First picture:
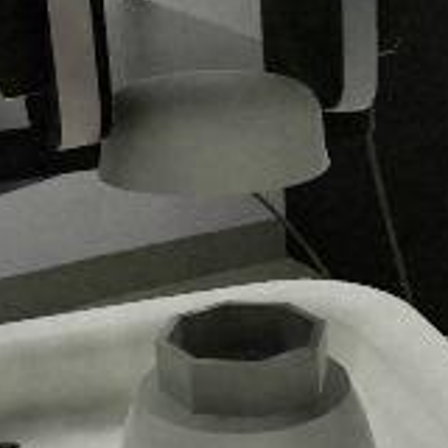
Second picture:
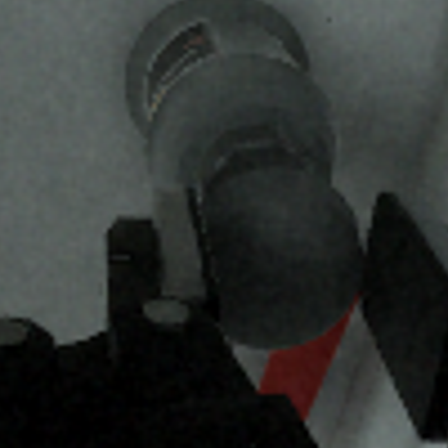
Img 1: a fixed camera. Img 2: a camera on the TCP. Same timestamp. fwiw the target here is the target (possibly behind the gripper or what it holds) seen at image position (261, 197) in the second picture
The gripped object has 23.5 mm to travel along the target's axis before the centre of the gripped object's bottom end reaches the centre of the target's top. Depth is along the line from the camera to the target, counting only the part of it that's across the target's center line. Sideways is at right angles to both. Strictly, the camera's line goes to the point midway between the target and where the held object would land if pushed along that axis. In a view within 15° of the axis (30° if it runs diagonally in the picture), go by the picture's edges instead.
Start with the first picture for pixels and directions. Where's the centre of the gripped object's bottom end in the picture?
(213,164)
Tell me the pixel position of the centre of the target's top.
(241,330)
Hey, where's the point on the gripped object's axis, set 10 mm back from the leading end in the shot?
(209,89)
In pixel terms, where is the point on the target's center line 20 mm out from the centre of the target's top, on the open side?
(233,189)
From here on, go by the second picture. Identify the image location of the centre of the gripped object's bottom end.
(270,252)
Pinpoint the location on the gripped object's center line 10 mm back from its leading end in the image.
(280,282)
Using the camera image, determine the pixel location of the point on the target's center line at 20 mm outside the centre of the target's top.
(279,246)
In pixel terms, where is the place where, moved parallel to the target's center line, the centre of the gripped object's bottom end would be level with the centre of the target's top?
(249,193)
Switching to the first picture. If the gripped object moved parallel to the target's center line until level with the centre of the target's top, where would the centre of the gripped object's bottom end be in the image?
(224,332)
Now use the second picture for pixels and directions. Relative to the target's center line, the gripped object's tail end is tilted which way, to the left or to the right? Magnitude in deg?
0°
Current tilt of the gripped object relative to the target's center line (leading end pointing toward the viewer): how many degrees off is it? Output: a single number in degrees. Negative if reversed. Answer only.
+1
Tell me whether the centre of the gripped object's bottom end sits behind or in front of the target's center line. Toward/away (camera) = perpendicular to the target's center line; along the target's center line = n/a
In front
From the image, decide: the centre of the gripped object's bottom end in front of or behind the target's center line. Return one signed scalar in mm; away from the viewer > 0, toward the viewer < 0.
-1.6
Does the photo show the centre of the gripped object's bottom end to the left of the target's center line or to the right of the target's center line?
Left
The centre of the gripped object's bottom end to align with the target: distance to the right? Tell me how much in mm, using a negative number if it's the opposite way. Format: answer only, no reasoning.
+1.7
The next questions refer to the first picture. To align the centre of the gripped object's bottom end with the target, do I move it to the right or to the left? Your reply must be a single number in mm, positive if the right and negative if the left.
+2.4
